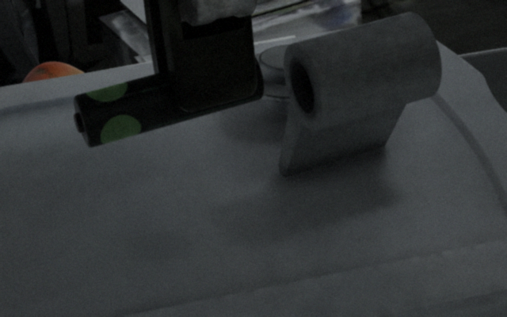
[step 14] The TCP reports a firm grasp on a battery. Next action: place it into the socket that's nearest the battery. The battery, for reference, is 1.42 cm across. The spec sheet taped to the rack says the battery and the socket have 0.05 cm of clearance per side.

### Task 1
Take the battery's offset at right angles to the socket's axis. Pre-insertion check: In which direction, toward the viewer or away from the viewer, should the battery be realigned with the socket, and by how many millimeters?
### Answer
Away from the viewer, 3.8 mm
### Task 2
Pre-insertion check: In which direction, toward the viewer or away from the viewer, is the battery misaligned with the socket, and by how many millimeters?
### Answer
Toward the viewer, 3.8 mm
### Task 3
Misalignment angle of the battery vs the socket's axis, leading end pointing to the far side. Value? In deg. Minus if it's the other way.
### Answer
0
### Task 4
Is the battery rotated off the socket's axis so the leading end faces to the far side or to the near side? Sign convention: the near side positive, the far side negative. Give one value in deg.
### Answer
0
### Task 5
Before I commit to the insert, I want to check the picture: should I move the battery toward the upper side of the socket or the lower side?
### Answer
Move it toward the lower side in the picture.
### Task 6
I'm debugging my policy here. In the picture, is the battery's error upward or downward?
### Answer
Upward
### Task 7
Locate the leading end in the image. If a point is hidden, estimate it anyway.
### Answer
(255, 74)
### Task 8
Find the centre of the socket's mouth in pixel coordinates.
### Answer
(302, 87)
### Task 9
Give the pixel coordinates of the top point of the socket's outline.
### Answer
(295, 61)
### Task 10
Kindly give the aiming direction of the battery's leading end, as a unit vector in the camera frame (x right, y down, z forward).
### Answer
[0.92, -0.28, 0.29]
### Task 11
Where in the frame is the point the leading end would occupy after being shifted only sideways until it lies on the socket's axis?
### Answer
(258, 100)
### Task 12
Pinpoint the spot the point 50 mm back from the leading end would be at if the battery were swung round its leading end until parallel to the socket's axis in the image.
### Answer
(78, 122)
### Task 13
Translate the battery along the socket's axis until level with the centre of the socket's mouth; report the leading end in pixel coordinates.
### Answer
(300, 61)
